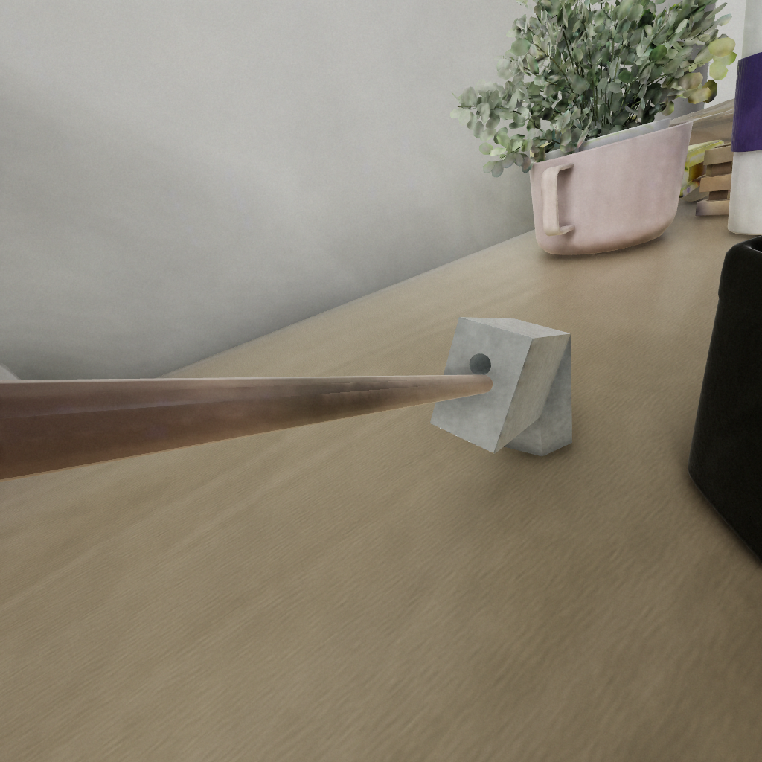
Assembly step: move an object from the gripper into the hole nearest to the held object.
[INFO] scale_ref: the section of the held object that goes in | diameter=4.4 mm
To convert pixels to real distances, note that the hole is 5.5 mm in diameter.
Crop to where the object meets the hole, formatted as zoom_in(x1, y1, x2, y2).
zoom_in(430, 310, 550, 430)
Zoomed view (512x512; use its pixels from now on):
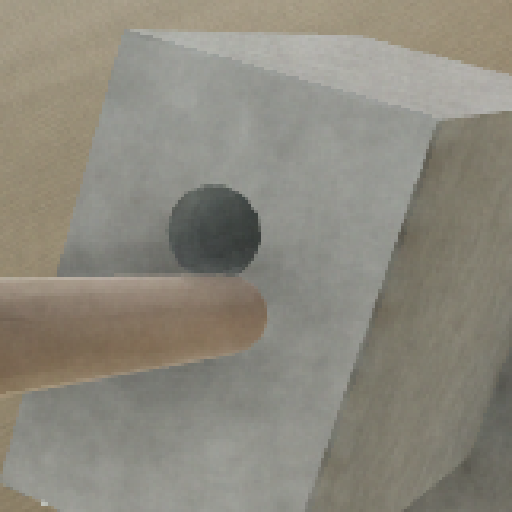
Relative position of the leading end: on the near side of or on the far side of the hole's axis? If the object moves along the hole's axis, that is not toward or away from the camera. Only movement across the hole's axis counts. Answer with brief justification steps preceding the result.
Leading end at (234, 314), hole at (213, 232)
Gap along the axis ≈ 8.4 mm
Pushed straight in, it lands at (290, 294)
Its miss has a component of 55.1 px to the near side
Scale that way ≈ 17.49 px/mm
Offset = 55.1 / 17.49 = 3.2 mm
Answer: Near side
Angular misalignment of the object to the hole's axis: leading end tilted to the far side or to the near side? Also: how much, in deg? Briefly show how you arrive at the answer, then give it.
If it were straight, the object would be seen about 22° from end-on
It's seen about 19° from end-on
Its rear end leans 22 - 19 = 3° to the near side, so its leading end points to the far side
Answer: 3 deg to the far side
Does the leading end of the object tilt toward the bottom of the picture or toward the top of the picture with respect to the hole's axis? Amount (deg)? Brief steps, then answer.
Leading end at (234, 314)
10 mm back along its center line: (160, 321)
If it were straight, that would be at (153, 342)
The difference has a component of 18.9 px toward the top of the picture
At about 22.04 px/mm, that's 18.9 / 22.04 = 0.9 mm
Its rear end leans asin(0.9 / 10) = 5° that way, so its leading end points toward the bottom of the picture
Answer: 5 deg down
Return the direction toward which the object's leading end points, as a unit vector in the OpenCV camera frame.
[0.56, -0.03, 0.83]
